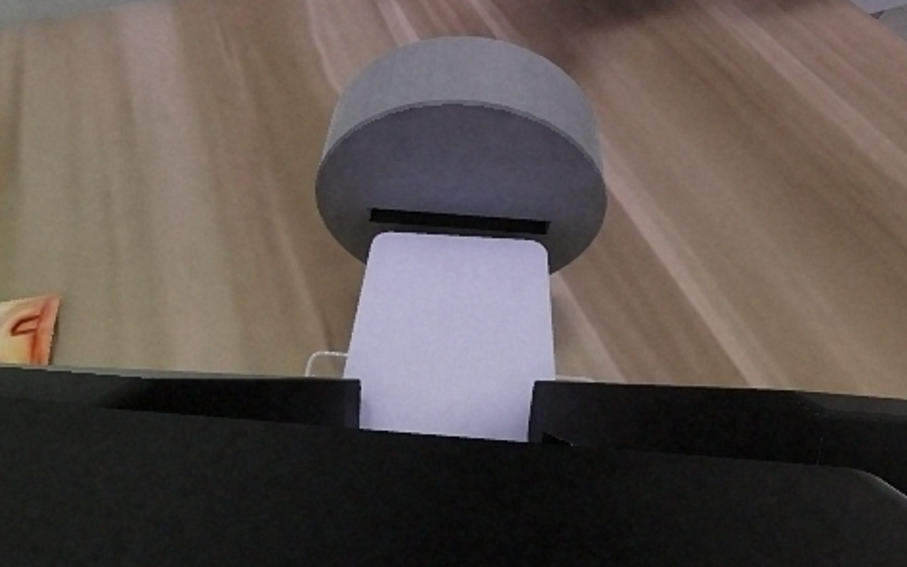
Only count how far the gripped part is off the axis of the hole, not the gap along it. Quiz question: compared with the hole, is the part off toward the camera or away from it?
Away from it
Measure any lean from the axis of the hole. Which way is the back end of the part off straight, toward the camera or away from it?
Toward the camera, by 7°.
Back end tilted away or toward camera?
toward
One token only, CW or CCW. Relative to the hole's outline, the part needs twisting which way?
CW
